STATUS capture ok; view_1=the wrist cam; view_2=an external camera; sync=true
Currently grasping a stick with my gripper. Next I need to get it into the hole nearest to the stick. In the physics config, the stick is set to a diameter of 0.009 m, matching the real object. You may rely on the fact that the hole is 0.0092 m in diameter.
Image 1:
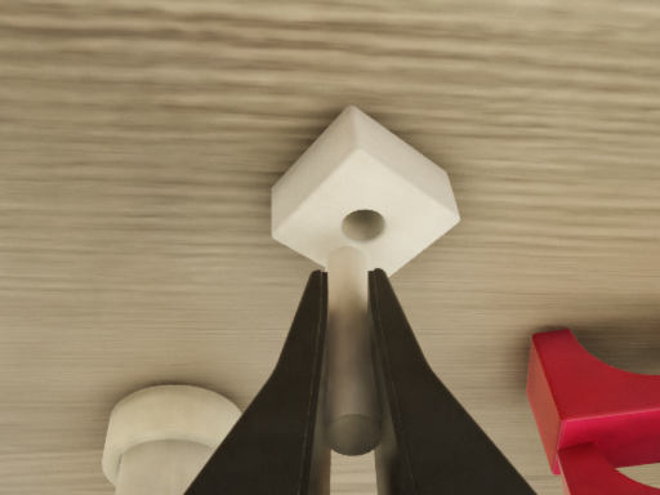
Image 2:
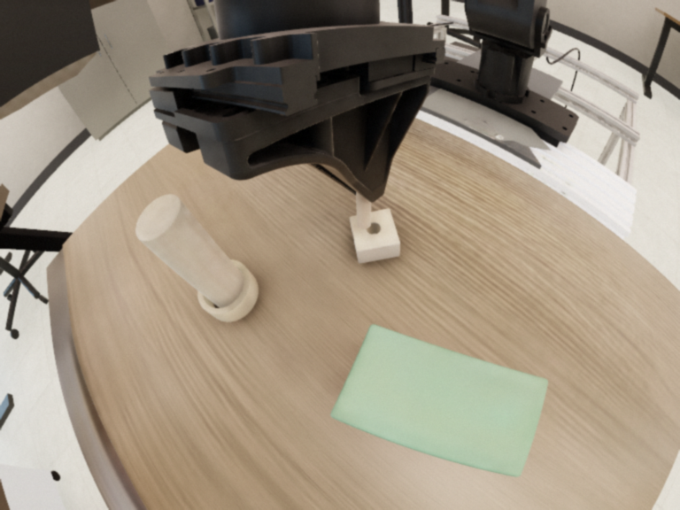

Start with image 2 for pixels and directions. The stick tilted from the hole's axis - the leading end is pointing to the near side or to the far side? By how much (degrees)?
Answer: Near side, 11°
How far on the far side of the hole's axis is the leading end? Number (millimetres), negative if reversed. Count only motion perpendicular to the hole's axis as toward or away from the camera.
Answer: -0.6
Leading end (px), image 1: (346, 263)
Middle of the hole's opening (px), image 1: (363, 228)
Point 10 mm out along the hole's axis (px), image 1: (368, 261)
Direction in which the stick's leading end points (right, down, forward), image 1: [0.00, -0.52, 0.85]
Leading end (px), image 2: (363, 224)
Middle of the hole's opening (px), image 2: (373, 228)
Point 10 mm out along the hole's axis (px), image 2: (372, 218)
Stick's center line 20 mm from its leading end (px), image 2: (363, 199)
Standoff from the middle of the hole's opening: 5.8 mm
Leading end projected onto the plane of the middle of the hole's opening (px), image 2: (364, 229)
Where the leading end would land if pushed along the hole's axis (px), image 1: (344, 244)
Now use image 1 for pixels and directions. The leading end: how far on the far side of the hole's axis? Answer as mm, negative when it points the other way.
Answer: 4.1
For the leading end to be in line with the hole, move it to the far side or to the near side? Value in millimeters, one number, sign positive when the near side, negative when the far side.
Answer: 4.1
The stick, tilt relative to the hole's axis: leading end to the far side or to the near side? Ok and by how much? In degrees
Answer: Far side, 12°
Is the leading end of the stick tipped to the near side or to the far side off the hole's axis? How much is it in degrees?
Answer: Far side, 12°
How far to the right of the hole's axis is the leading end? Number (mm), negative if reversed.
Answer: -4.5
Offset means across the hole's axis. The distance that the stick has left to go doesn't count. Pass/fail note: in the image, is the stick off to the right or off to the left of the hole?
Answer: Off to the left
